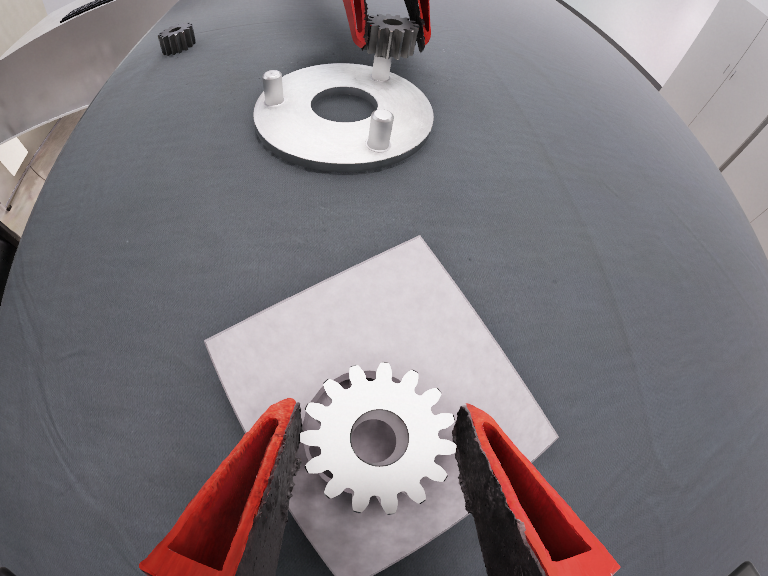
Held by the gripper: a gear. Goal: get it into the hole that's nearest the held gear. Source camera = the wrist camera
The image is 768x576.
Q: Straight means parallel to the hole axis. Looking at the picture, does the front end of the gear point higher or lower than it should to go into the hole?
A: lower

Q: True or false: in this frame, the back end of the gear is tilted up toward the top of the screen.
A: True

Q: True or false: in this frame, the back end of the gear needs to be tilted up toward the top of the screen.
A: False

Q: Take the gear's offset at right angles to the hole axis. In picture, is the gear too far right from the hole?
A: Yes

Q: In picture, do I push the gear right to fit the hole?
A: No

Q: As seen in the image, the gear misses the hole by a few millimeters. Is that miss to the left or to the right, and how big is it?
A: To the right, 1.9 mm

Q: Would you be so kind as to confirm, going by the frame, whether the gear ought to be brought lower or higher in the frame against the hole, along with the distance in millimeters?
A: Higher, 2.9 mm

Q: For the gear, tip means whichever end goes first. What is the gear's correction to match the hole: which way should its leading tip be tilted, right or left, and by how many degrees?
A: Left, 2 degrees

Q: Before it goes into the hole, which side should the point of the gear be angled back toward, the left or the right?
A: It should be angled back toward the left.

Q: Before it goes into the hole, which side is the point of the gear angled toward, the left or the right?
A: It's angled toward the right.
